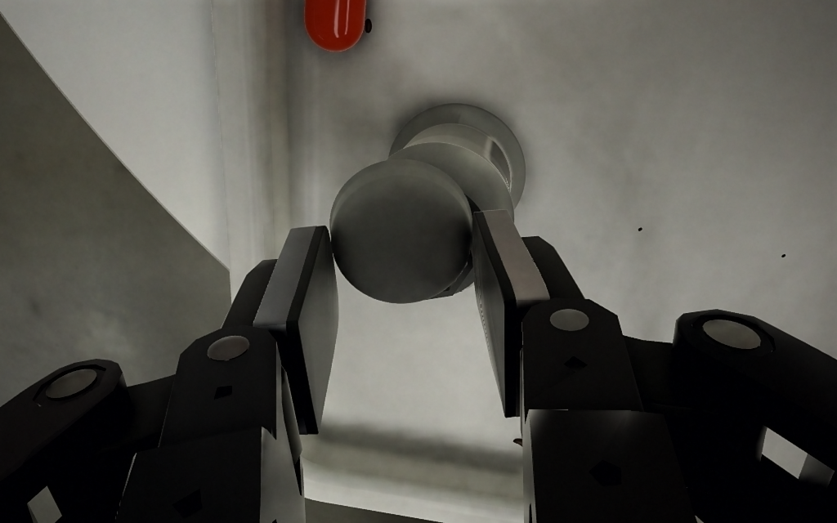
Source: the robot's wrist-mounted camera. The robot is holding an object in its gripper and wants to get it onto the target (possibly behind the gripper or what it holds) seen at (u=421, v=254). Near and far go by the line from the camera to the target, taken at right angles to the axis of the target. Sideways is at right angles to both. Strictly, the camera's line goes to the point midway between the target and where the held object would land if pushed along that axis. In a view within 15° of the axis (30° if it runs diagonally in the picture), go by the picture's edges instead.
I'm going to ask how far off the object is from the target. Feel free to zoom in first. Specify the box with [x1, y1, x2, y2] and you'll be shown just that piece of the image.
[260, 70, 530, 340]
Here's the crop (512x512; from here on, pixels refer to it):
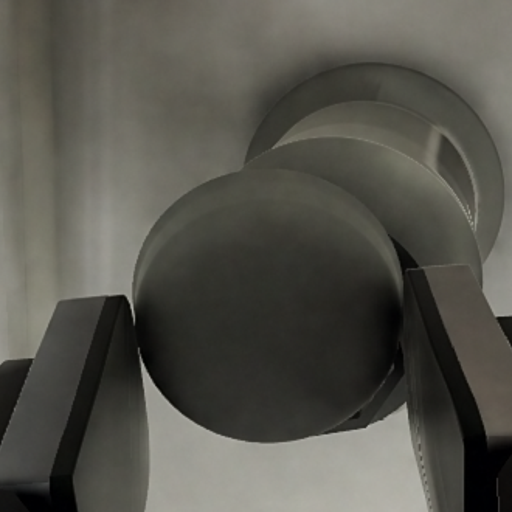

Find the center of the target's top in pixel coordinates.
(306, 350)

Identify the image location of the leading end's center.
(268, 298)

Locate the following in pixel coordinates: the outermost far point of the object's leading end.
(218, 407)

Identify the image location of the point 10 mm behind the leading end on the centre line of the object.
(268, 339)

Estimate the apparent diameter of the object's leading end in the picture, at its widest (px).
271

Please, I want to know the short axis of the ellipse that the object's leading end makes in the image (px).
245

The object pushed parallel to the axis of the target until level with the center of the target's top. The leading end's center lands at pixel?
(278, 279)

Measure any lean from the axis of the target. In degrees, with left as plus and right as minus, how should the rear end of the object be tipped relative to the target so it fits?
+12.1°

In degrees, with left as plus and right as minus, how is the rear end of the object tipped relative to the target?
-12.1°

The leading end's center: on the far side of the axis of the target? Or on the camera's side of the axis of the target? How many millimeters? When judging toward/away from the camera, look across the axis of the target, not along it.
6.6 mm to the camera's side

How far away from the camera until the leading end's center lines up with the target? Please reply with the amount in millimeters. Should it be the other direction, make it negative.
6.6
